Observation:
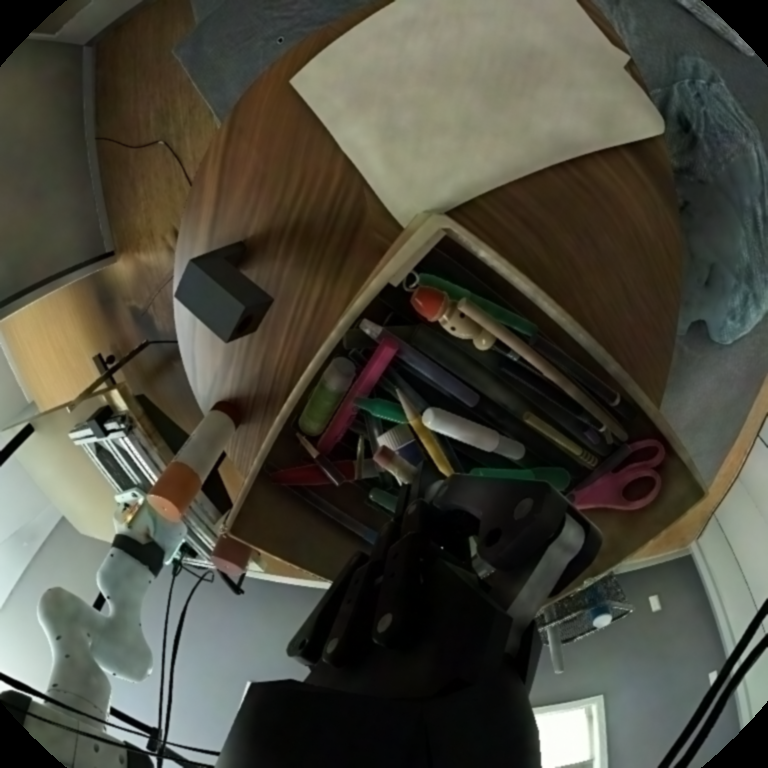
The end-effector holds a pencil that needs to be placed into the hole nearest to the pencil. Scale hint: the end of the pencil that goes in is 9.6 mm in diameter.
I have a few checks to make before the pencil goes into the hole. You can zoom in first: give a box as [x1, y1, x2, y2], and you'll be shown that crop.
[160, 270, 420, 530]
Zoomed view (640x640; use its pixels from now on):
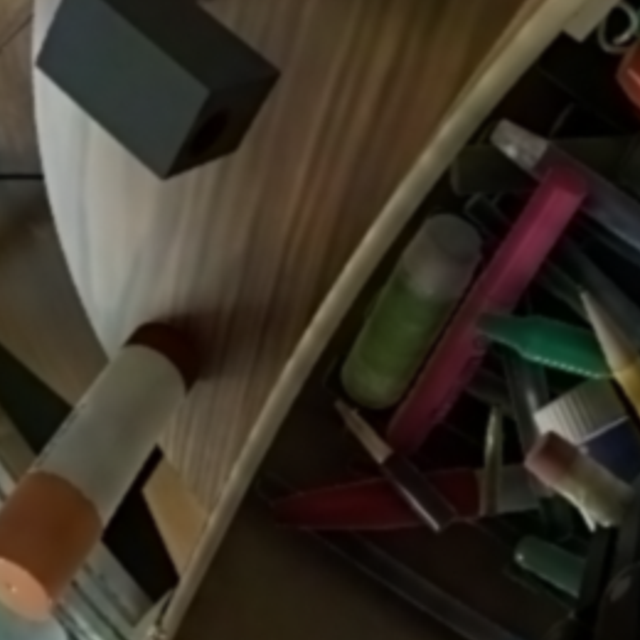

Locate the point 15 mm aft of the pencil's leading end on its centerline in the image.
(596, 491)

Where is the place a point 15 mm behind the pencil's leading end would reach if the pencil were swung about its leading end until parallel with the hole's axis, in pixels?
(596, 491)

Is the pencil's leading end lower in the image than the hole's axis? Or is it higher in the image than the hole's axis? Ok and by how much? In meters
lower, 0.0070 m

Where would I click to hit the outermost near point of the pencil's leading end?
(540, 450)

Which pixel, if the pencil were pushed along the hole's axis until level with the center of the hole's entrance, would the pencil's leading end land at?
(189, 163)

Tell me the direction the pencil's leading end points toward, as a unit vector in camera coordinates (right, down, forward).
[-0.78, -0.62, -0.09]

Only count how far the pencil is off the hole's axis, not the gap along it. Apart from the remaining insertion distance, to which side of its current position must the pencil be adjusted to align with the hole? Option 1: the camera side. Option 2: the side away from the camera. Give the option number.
1

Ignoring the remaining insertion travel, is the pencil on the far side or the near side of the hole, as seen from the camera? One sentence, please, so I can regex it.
It is on the far side.

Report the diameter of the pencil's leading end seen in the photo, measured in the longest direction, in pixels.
45 px

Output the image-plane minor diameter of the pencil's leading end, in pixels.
9 px

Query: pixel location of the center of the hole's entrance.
(208, 133)

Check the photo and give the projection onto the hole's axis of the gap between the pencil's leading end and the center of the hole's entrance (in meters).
0.0893 m
